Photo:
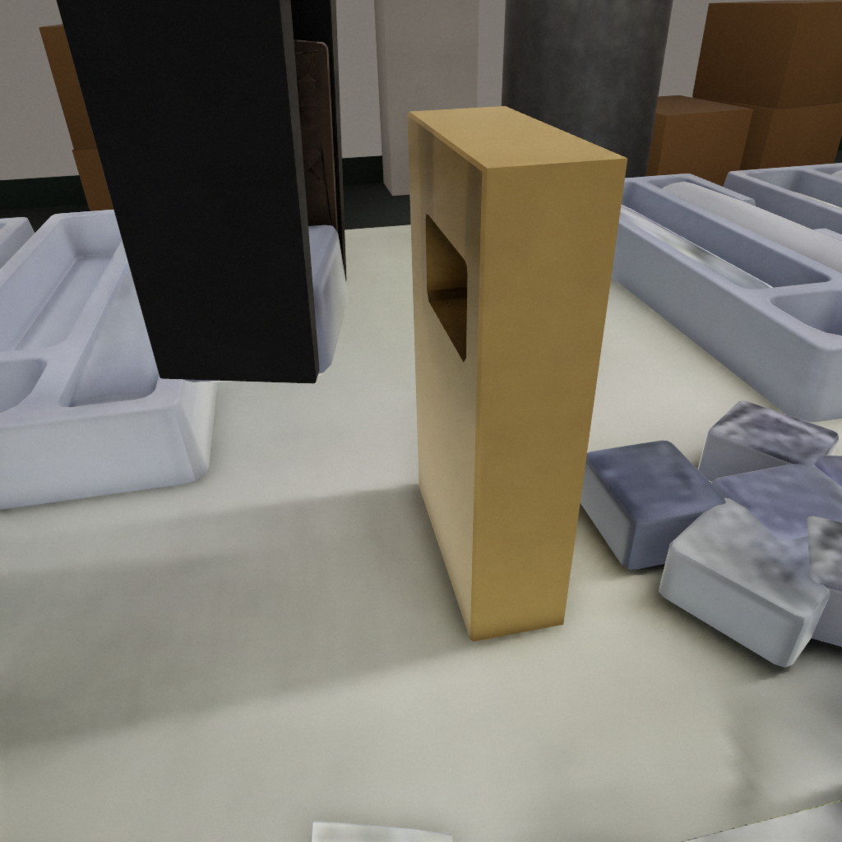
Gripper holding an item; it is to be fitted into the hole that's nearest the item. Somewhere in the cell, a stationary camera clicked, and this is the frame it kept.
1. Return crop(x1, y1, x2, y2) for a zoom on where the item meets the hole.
crop(250, 150, 560, 460)
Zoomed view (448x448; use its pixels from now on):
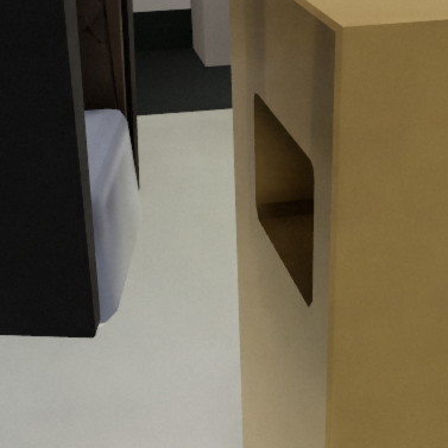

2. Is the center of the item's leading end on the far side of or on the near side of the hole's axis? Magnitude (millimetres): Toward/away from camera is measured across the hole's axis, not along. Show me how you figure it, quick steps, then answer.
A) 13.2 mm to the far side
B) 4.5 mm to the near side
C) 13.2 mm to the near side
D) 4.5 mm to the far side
Leading end at (122, 210), hole at (280, 193)
Gap along the axis ≈ 22.0 mm
Pushed straight in, it lands at (288, 194)
Its miss has a component of 7.3 px to the near side
Scale that way ≈ 1.63 px/mm
Offset = 7.3 / 1.63 = 4.5 mm
Answer: B

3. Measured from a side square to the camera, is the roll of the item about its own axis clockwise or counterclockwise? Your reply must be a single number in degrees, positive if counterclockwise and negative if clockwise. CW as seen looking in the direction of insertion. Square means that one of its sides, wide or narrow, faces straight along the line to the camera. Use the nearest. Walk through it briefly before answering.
Across its leading end, its midline runs from (111, 146) to (132, 269)
Square to the camera, that would run from (116, 141) to (128, 277)
So it's rolled about 24° clockwise
Answer: -24

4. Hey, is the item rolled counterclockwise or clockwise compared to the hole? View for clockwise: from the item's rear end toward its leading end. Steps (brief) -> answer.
Across its leading end, its midline runs from (111, 146) to (132, 269)
Matched to the hole, that would run from (111, 145) to (132, 270)
So it's rolled about 2° clockwise
Answer: Clockwise

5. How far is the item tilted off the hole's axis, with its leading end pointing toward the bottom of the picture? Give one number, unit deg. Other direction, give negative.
2

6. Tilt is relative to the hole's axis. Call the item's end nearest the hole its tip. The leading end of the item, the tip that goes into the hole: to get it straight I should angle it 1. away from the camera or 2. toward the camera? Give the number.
1

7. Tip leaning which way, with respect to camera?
Toward the camera.

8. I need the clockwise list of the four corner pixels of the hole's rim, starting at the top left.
(253, 88), (314, 165), (312, 314), (255, 215)

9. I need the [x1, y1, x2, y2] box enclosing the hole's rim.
[253, 88, 314, 314]

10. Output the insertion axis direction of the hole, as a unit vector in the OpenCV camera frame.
[0.98, -0.13, 0.16]

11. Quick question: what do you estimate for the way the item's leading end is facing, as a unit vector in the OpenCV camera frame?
[1.00, -0.05, -0.07]

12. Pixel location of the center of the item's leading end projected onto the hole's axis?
(120, 209)
